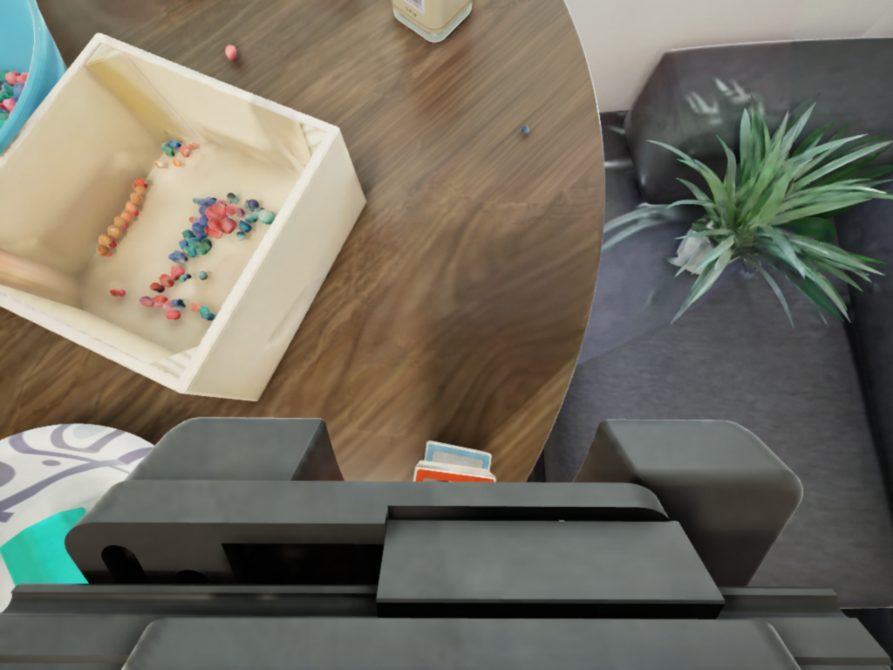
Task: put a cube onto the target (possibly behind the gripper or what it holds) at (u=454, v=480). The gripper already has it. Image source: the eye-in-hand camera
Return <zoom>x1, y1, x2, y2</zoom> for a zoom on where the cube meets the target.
<zoom>350, 370, 530, 550</zoom>
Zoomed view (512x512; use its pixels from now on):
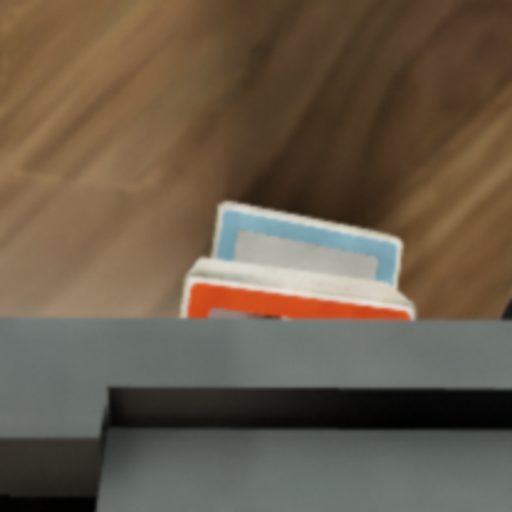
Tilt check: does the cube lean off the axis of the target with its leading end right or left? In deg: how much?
left, 0.6°
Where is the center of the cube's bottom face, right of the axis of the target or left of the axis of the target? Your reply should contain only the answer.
left
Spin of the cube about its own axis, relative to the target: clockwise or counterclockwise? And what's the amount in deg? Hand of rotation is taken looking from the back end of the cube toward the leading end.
counterclockwise, 3.0°
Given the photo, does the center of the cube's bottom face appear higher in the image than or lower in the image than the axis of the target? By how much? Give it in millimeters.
lower, 7 mm
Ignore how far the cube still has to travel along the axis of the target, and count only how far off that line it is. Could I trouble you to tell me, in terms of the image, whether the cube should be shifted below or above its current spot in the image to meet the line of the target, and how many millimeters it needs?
Above, 7 mm
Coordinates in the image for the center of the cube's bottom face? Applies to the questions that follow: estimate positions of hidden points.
[282, 374]
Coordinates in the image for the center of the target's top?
[298, 316]
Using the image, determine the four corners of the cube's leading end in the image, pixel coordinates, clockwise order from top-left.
[197, 255], [391, 280], [370, 497], [169, 471]
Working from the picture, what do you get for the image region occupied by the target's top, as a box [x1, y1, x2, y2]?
[191, 208, 403, 428]
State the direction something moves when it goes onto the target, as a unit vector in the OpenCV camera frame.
[0.01, 0.22, 0.98]
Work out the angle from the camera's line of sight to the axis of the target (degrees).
7.8°
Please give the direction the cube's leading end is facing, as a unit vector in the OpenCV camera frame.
[0.00, 0.19, 0.98]
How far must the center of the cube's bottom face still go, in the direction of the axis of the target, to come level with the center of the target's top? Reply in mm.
Hard to tell when looking along the axis: about 3 to 23 mm. A look from the side would help.
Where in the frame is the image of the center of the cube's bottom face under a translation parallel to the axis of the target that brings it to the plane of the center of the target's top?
[282, 365]
